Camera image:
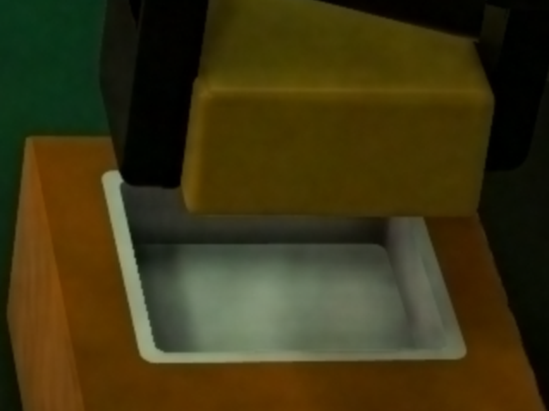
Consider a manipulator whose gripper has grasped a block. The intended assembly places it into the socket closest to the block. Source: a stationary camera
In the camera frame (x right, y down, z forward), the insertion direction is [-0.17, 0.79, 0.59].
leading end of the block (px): [312, 147]
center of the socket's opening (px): [281, 262]
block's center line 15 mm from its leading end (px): [327, 30]
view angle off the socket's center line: 52°
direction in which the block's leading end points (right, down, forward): [-0.14, 0.83, 0.53]
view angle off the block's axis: 58°
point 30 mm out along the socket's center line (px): [317, 47]
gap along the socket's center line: 1.8 cm
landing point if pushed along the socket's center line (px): [291, 271]
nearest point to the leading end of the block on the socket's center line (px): [302, 138]

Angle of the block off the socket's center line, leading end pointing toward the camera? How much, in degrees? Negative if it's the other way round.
4

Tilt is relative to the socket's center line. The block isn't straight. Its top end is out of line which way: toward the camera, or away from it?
away

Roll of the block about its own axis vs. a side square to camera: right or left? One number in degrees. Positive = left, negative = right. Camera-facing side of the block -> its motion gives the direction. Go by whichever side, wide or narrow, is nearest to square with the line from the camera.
-13

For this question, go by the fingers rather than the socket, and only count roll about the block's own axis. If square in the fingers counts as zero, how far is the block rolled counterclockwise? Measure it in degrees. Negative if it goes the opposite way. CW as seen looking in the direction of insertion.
-1

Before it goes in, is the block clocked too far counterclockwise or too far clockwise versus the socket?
clockwise

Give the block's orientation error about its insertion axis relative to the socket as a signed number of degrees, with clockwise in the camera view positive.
2°

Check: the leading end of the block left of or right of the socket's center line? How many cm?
right, 0.1 cm

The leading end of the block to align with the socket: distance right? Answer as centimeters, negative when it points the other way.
-0.1
